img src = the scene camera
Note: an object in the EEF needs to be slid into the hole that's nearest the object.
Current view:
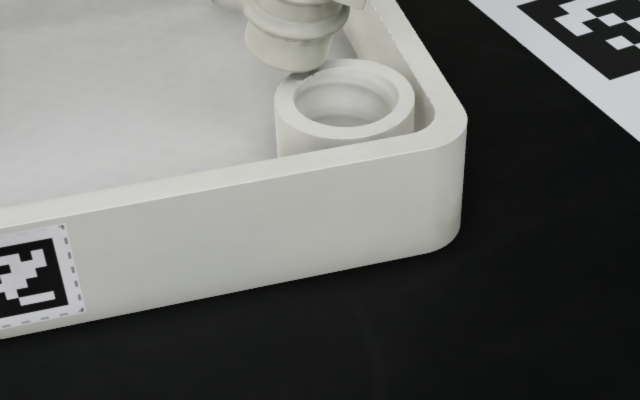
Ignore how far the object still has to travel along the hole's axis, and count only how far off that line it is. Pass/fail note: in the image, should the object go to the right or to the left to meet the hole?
To the right
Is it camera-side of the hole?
No.
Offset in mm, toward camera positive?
-14 mm
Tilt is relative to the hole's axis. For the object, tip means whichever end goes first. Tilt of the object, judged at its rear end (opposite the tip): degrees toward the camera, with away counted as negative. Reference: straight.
4°
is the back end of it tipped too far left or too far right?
right
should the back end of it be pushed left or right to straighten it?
left
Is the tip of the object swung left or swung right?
It's swung left.
